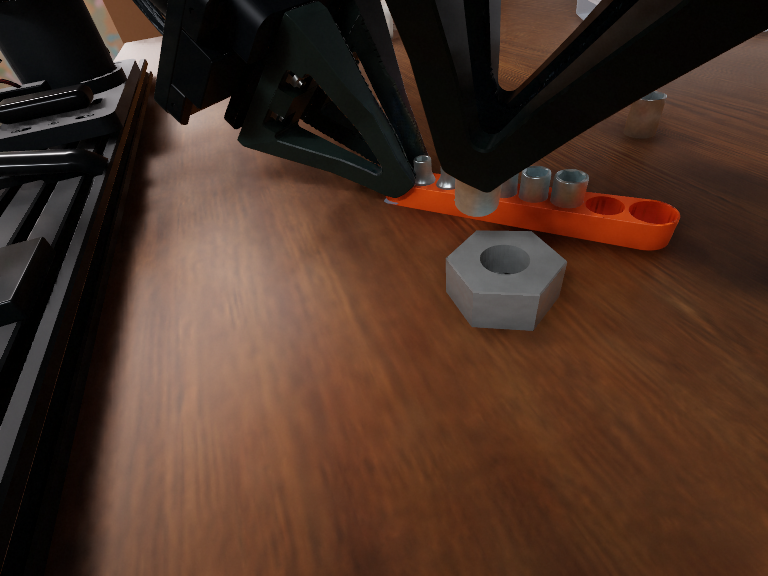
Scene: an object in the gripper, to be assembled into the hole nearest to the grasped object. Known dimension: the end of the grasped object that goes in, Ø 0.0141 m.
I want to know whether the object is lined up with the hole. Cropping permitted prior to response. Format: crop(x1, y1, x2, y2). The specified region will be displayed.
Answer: crop(390, 130, 550, 290)
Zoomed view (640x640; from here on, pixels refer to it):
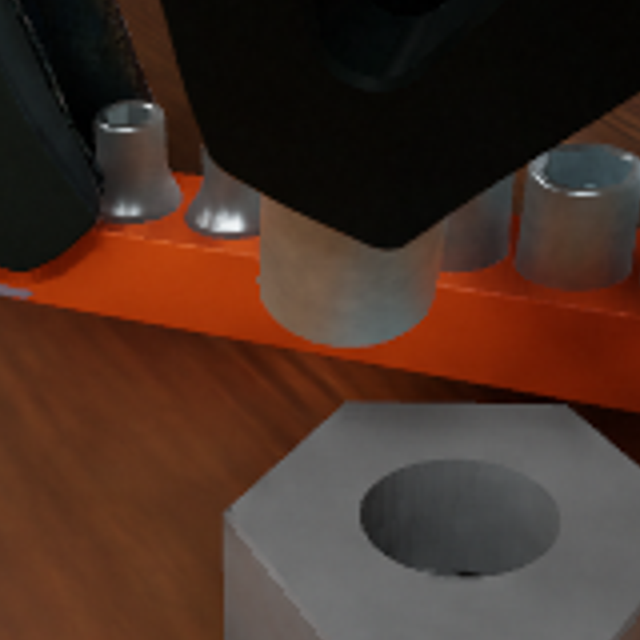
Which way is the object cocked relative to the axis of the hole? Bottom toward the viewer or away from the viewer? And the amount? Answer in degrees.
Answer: away, 16°
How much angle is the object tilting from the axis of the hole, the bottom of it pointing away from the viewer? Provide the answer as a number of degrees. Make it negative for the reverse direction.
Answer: 16
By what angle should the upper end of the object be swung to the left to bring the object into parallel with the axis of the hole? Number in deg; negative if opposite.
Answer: 4
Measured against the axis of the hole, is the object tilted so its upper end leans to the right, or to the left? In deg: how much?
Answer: right, 4°
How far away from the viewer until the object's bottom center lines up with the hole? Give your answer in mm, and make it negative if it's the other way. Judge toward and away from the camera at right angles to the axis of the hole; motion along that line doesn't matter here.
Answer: -4
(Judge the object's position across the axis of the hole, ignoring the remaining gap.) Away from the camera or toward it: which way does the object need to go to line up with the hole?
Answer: toward
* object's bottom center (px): [345, 285]
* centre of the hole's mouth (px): [459, 515]
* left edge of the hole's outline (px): [359, 510]
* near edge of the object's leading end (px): [337, 351]
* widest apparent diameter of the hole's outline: 201 px
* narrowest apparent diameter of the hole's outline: 118 px
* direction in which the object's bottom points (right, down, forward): [0.10, 0.52, 0.85]
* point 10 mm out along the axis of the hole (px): [469, 416]
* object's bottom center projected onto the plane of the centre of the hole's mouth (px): [337, 479]
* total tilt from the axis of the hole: 17°
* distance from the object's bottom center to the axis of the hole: 11 mm
